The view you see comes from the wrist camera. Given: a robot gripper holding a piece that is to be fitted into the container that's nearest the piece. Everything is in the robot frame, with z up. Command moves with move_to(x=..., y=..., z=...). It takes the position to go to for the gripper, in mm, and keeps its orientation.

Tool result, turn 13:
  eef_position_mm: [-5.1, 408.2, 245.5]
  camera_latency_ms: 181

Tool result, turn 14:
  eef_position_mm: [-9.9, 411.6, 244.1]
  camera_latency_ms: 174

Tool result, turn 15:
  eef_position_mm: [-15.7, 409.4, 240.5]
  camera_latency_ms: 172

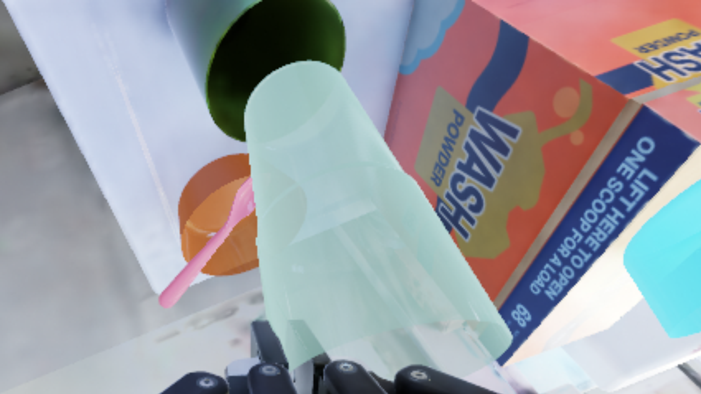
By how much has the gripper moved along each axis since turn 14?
[-5.8, -2.2, -3.6]
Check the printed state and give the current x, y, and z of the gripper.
[-15.7, 409.4, 240.5]
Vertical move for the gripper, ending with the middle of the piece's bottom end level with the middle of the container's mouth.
move_to(x=-15.7, y=409.4, z=226.5)
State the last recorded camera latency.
172 ms
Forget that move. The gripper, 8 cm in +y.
move_to(x=-15.7, y=489.4, z=240.5)
